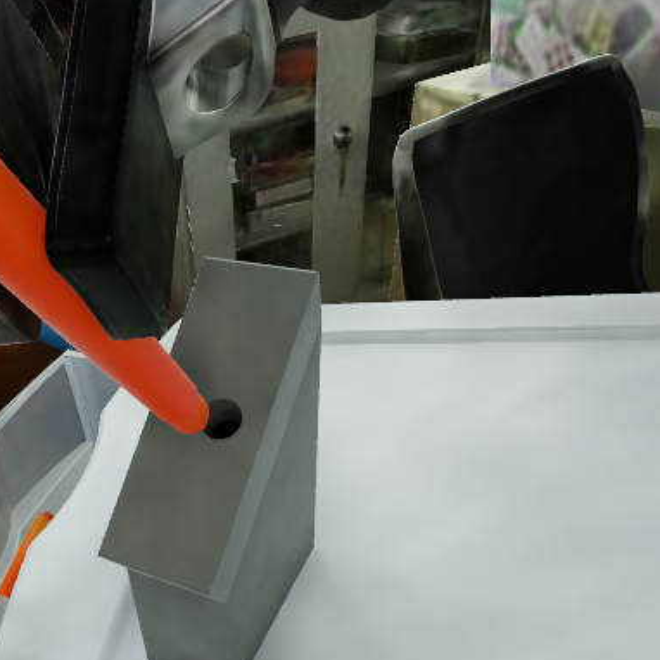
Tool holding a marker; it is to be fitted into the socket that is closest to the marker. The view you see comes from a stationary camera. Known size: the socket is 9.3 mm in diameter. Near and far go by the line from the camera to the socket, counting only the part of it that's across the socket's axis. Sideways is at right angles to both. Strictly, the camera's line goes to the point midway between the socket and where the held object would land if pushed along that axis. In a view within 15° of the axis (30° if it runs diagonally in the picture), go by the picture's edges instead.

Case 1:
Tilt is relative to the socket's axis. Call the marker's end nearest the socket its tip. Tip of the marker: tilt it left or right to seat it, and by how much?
Left by 5°
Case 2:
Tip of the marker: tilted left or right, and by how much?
Right by 5°
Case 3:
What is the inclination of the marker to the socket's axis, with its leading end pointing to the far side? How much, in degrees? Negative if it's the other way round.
1
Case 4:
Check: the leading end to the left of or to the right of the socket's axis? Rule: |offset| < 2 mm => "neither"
Left
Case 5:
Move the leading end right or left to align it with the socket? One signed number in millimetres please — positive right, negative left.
4.2
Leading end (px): (201, 426)
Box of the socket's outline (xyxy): [199, 398, 242, 439]
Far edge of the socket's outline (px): (210, 401)
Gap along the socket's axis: 1.2 mm
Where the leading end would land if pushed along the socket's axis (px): (202, 427)
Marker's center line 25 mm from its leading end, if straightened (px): (175, 382)
